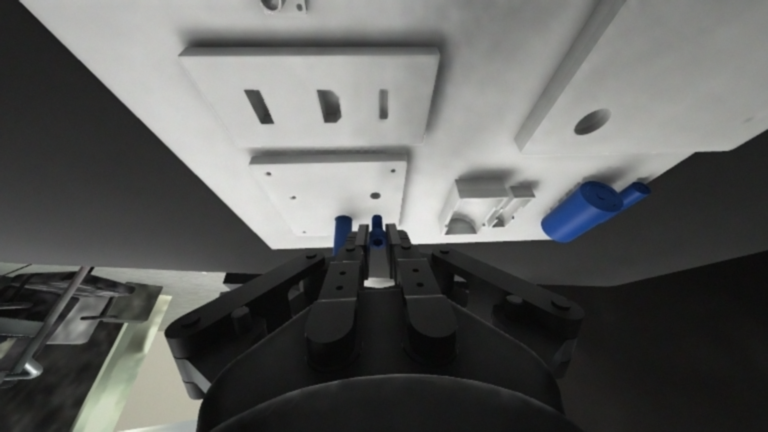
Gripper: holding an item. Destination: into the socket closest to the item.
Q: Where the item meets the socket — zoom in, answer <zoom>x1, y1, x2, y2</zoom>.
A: <zoom>320, 170, 420, 270</zoom>
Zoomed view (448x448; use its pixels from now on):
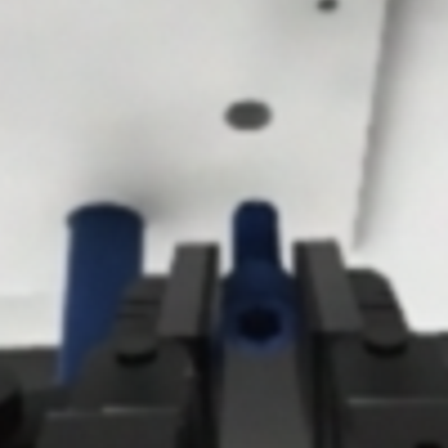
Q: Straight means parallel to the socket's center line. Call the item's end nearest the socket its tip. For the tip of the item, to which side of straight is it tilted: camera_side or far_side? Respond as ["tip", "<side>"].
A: ["tip", "far_side"]
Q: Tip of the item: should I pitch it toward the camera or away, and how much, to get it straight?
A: Toward, 23°
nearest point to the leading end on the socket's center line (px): [252, 217]
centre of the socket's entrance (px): [249, 116]
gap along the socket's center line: 22.3 mm
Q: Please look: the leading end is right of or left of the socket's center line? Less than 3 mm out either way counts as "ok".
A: ok
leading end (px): [255, 216]
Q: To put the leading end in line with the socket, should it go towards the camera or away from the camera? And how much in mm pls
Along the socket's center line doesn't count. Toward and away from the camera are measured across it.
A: 0.1 mm away
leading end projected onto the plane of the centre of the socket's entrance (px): [251, 115]
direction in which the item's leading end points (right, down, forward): [-0.05, -0.58, 0.81]
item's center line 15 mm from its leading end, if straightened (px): [257, 292]
